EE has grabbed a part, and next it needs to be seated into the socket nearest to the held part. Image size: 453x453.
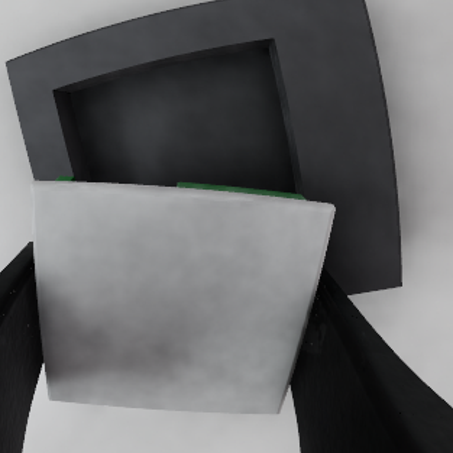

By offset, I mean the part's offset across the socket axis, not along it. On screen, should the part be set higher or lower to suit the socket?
higher
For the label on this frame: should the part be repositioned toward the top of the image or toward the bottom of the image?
Top
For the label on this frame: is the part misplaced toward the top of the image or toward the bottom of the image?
Bottom
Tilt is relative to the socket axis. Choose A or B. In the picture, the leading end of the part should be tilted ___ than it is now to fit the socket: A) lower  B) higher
A
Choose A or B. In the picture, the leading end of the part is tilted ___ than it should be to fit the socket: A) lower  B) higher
B
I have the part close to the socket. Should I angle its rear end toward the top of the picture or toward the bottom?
Top
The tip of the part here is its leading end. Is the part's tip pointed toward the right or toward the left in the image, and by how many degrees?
Toward the left, 7°
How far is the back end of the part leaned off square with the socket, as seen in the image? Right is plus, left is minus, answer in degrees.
7°
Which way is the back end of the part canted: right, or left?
It's canted right.
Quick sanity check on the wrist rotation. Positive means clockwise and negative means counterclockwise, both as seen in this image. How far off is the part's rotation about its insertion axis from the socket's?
17°
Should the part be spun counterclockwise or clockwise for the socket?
Counterclockwise
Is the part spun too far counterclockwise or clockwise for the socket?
Clockwise
